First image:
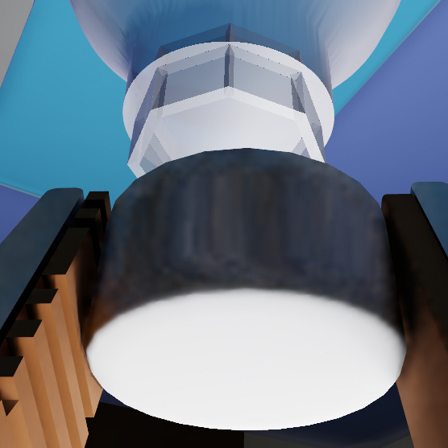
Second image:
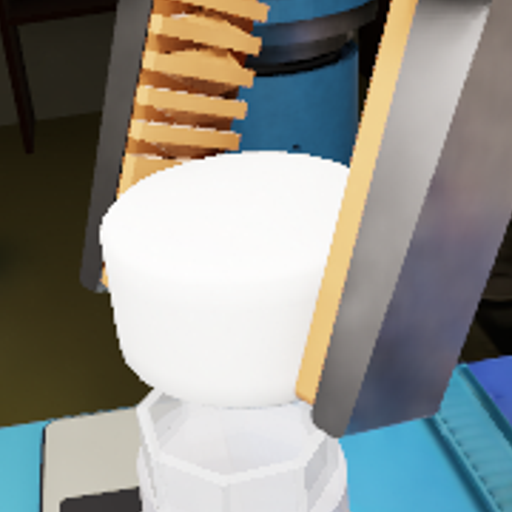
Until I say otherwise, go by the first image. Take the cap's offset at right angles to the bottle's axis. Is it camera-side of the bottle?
Yes.
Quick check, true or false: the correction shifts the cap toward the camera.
False
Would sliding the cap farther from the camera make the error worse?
No
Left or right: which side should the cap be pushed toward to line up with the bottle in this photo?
left
